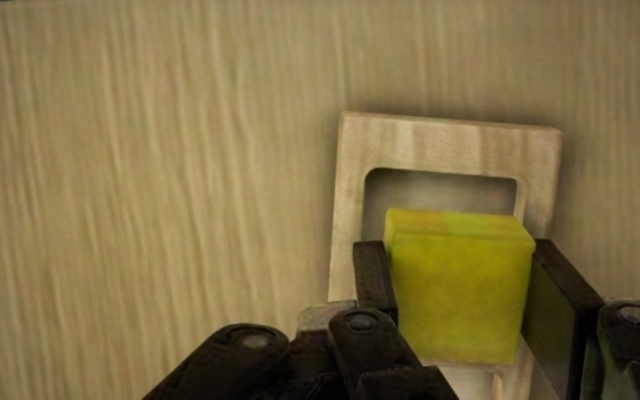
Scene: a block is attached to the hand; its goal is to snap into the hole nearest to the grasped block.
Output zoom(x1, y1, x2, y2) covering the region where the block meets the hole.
zoom(260, 10, 640, 390)
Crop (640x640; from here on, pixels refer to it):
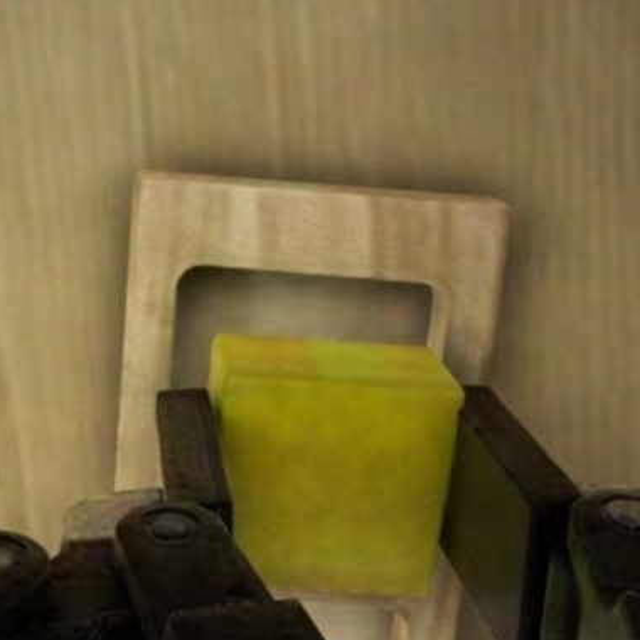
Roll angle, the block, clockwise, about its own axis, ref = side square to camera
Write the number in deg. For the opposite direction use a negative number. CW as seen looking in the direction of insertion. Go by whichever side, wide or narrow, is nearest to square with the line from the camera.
+28
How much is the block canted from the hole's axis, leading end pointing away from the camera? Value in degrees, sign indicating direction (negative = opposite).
-9
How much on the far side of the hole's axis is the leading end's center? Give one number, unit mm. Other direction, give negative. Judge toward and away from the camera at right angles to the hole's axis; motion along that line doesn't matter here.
+4.0
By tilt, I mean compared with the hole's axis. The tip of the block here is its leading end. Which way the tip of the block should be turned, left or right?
It should be turned to the right.
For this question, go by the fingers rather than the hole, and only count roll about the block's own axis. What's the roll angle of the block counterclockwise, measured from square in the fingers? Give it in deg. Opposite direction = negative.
-5
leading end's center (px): (309, 437)
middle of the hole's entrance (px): (300, 402)
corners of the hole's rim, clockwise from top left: (177, 262), (453, 285), (419, 538), (156, 512)
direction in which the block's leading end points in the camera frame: [-0.01, -0.32, 0.95]
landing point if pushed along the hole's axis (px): (306, 427)
